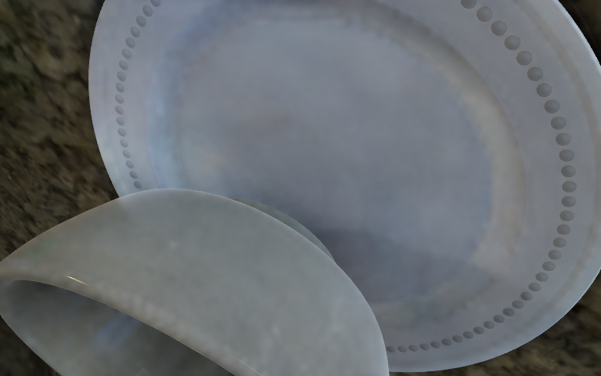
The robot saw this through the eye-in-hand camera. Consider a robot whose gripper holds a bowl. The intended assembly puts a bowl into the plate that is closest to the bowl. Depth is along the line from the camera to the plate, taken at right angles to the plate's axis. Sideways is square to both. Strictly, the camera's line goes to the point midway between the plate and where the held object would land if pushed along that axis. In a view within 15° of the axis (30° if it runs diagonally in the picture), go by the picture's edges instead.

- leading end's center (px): (266, 255)
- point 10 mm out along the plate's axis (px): (311, 207)
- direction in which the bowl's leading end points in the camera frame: [0.41, -0.66, 0.63]
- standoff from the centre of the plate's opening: 11 mm
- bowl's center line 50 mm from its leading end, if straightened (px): (196, 361)
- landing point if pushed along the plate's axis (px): (278, 237)
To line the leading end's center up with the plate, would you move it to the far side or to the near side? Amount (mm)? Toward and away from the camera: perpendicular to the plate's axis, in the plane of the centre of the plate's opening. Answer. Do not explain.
near side, 32 mm
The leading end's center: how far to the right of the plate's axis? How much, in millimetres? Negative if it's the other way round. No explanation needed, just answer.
-4
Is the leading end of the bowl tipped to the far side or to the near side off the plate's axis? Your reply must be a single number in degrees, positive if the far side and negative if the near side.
-10
